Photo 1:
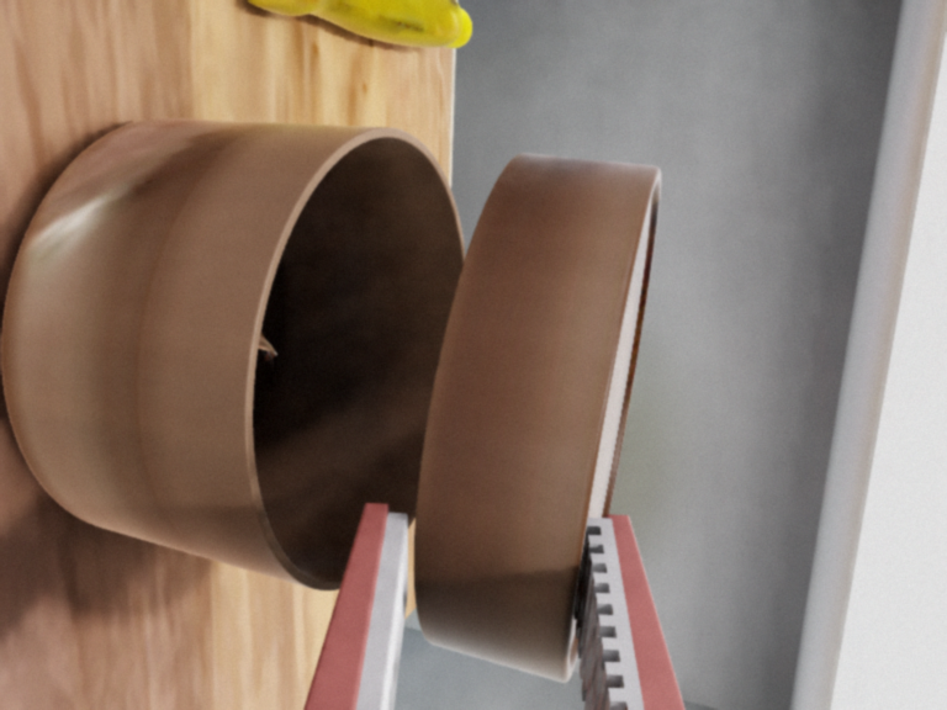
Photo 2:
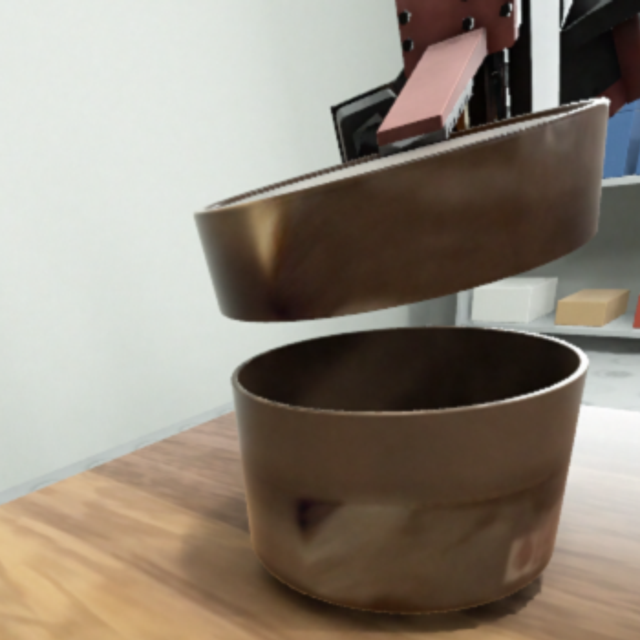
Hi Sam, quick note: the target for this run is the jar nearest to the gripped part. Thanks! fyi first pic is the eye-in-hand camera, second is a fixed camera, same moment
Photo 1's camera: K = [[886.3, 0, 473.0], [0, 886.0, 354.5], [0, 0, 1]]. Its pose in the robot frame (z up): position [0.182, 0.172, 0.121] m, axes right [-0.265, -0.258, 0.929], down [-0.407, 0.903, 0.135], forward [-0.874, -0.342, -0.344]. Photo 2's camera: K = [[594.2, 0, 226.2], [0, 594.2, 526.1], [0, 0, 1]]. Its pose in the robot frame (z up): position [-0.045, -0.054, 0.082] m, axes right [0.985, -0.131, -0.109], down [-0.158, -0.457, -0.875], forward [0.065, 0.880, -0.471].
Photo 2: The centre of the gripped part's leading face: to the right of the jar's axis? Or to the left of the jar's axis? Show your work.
Leading end at (390, 264), jar at (396, 360)
Gap along the axis ≈ 25.4 mm
Pushed straight on, it lands at (388, 357)
Its miss has a component of 7.6 px to the left
Scale that way ≈ 3.54 px/mm
Offset = 7.6 / 3.54 = 2.1 mm
=> Left
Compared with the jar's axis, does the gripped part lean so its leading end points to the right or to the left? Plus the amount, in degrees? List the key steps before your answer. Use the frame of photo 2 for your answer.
Leading end at (390, 264)
20 mm back along its center line: (382, 183)
If it were straight, that would be at (392, 181)
The difference has a component of 9.8 px to the left
At about 4.02 px/mm, that's 9.8 / 4.02 = 2.4 mm
Its rear end leans asin(2.4 / 20) = 7° that way, so its leading end points to the right
=> Right, 7°
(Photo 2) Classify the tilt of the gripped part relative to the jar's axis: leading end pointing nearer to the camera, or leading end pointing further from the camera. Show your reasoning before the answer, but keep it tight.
If it were straight, the gripped part would be seen about 84° from end-on
It's seen about 80° from end-on
Its rear end leans 84 - 80 = 4° nearer to the camera, so its leading end points further from the camera
=> Further
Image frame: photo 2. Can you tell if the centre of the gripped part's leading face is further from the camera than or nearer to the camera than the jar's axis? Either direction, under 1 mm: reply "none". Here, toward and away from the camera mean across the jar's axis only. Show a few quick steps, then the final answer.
Photo 2: leading end at (390, 264), jar at (396, 360)
Photo 1: leading end at (491, 398), jar at (383, 361)
Let g be the gap along the axis, d the offset away from photo 2's camera, and s the offset to the right in photo 2
s ≈ -2.1 mm
In photo 2 it looks 25.5 mm out along the axis: 0.97 g + 0.24 d = 25.5
In photo 1 it looks 3.9 mm across the axis (down is positive): 0.75 d - 0.66 s = 3.9
Solving: g = 25.5 mm, d = 3.4 mm
=> Further
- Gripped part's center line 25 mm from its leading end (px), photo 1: (614, 421)
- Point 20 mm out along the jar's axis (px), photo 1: (470, 375)
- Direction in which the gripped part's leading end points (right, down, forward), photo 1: [-0.96, -0.17, 0.21]
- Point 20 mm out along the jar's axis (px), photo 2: (398, 286)
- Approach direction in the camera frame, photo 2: [0.11, 0.88, 0.47]
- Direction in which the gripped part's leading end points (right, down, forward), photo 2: [0.24, 0.83, 0.49]
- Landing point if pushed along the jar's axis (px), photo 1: (379, 379)
